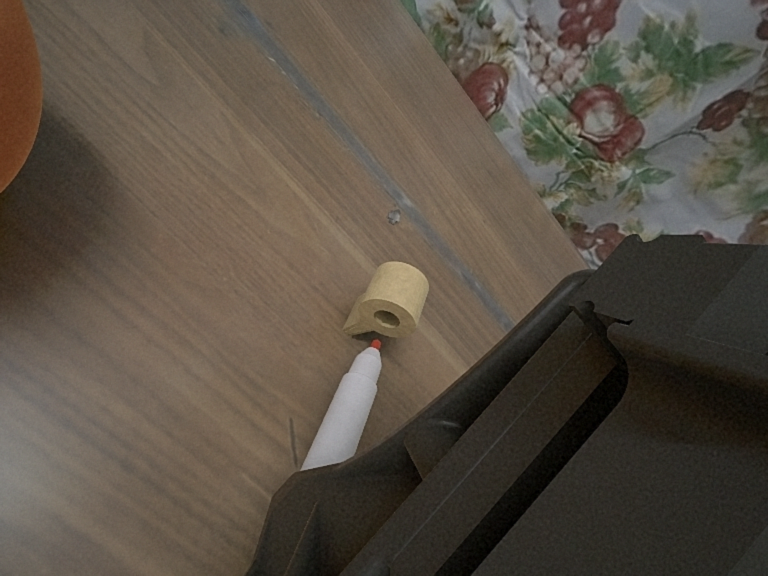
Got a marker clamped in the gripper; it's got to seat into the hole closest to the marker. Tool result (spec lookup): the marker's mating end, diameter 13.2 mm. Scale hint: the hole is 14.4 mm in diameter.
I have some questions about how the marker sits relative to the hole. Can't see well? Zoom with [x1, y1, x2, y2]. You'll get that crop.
[280, 250, 460, 430]
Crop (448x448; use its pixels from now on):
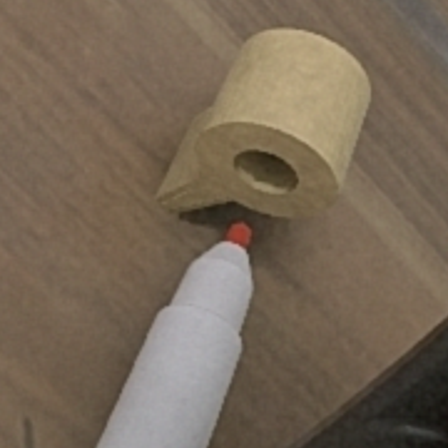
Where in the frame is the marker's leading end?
(243, 223)
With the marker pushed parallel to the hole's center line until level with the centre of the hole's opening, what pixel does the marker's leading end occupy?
(262, 177)
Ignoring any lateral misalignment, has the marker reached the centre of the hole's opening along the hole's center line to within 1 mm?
no
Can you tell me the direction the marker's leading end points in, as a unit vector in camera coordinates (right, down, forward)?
[0.28, -0.62, 0.73]
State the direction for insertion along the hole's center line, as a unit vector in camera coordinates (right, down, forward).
[0.32, -0.72, 0.62]
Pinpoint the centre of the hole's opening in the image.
(265, 172)
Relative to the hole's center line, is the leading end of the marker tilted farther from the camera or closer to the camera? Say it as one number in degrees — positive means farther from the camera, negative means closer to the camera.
+9
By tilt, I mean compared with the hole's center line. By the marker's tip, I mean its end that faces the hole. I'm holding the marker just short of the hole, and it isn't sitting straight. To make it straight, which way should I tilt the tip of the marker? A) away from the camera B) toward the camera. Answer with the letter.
B
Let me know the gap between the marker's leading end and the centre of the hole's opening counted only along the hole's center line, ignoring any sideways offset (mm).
12.1
